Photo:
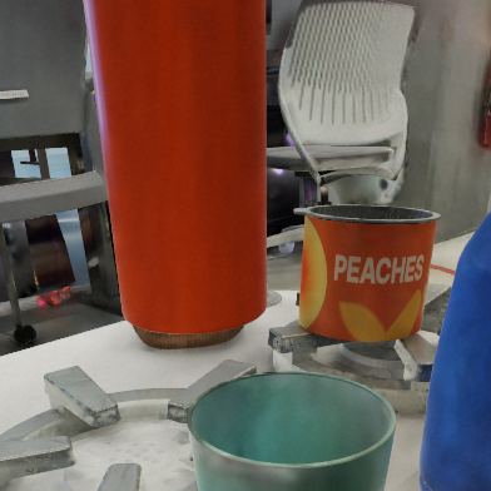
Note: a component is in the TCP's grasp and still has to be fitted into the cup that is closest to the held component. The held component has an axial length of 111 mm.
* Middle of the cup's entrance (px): (289, 411)
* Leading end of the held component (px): (195, 310)
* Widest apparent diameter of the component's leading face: 144 px
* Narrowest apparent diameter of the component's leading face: 46 px
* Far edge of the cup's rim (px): (282, 372)
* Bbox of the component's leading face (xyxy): [123, 289, 266, 336]
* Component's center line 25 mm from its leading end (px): (188, 200)
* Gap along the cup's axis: 19.6 mm
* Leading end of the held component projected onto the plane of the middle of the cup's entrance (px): (200, 385)
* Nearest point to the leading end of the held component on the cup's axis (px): (289, 329)
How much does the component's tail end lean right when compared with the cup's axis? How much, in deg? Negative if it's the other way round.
0
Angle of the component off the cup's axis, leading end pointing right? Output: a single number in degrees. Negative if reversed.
0
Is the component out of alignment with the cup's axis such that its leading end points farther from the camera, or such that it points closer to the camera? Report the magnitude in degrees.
1° farther
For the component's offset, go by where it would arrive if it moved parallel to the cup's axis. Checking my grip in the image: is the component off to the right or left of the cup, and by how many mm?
Left, 21.1 mm
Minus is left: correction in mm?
21.1 mm
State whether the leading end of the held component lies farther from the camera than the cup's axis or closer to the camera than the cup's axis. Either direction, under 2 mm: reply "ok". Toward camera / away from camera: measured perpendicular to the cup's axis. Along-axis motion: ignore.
Farther
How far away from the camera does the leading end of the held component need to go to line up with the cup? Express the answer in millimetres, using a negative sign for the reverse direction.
-15.9
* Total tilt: 1°
